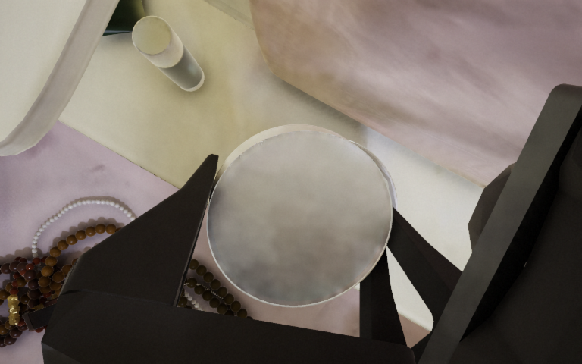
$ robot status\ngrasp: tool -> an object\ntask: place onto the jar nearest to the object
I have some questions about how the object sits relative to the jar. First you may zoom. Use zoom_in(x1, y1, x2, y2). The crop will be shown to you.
zoom_in(130, 14, 480, 364)
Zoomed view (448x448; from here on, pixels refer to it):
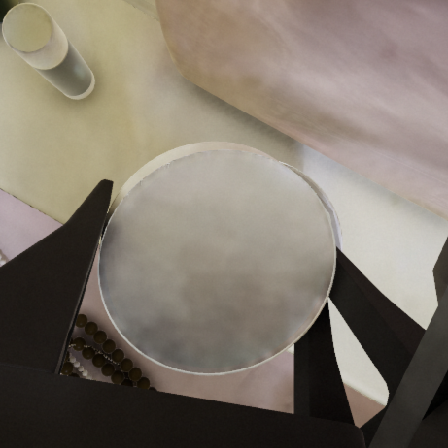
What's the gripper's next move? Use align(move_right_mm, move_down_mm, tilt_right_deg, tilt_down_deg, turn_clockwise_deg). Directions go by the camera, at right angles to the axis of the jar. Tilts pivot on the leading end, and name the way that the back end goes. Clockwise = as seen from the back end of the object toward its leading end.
align(17.0, 2.6, -6, -14, 0)
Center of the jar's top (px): x=258, y=250
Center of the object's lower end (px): x=211, y=250
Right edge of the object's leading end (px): x=316, y=245
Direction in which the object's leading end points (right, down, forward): [-0.15, -0.26, 0.95]
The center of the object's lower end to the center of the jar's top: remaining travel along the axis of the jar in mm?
Can't tell exactly when looking along the axis: roughly 22 to 41 mm. A side view would help.
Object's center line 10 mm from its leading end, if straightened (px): x=213, y=253
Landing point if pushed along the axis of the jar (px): x=207, y=243
